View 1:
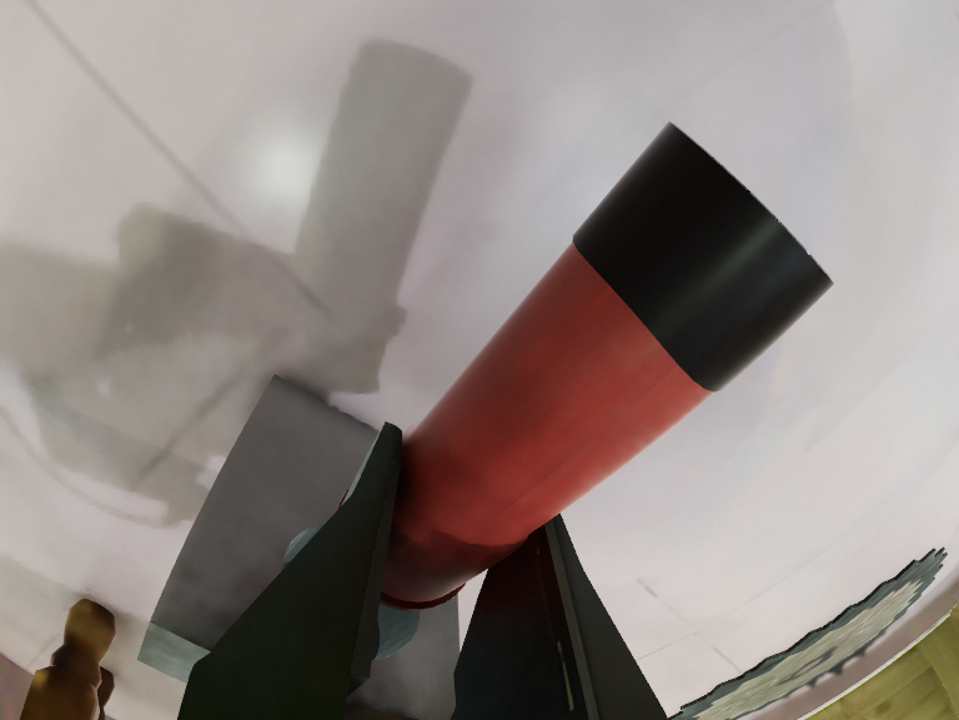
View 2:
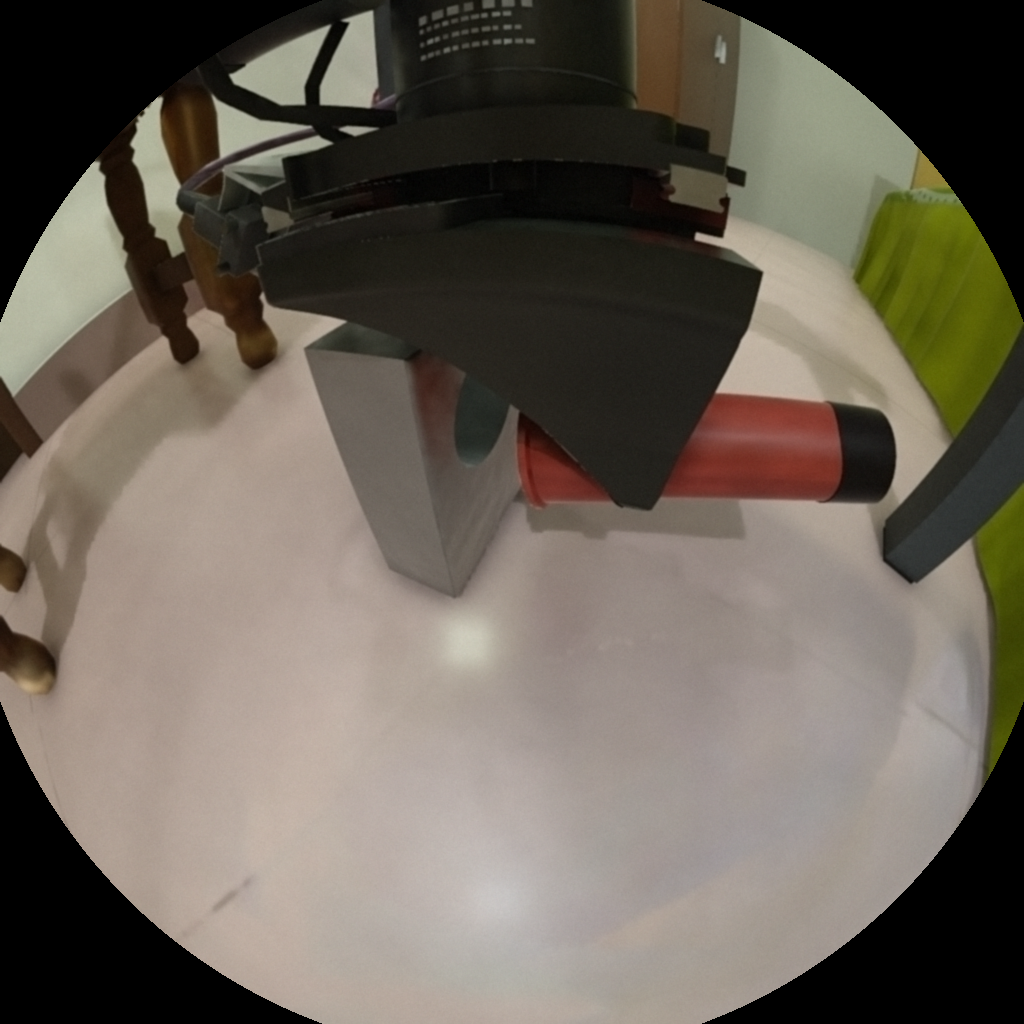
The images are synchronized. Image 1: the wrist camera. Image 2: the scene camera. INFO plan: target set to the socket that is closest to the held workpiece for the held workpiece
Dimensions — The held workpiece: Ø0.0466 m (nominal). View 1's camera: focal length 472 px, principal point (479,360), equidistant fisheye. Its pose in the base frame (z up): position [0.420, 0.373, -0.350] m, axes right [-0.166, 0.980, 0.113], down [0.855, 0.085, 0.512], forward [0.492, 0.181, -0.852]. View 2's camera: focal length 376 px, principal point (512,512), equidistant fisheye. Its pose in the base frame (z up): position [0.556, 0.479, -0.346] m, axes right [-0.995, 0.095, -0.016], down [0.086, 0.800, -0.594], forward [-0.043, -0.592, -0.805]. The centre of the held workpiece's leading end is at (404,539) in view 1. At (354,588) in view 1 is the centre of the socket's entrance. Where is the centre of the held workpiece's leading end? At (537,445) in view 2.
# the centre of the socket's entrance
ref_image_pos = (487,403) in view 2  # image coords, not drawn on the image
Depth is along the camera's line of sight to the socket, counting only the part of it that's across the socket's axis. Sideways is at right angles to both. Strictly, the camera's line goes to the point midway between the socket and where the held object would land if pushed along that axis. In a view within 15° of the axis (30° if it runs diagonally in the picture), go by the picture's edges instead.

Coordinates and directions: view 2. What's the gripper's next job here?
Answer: Tilt the held workpiece's tail end 17° down in the image and 4° farther from the camera, pivoting on its leading end. Shift the held workpiece 10.2 mm up in the image and 2.1 mm closer to the camera. Then push it straight in.
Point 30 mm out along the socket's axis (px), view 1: (403,543)
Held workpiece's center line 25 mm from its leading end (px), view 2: (605,444)
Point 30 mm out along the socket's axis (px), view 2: (563,423)
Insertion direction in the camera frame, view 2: [-0.92, -0.31, 0.25]
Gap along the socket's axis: 22.1 mm
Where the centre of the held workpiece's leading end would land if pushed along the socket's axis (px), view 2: (483,430)
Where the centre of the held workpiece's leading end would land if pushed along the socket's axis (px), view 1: (370,571)
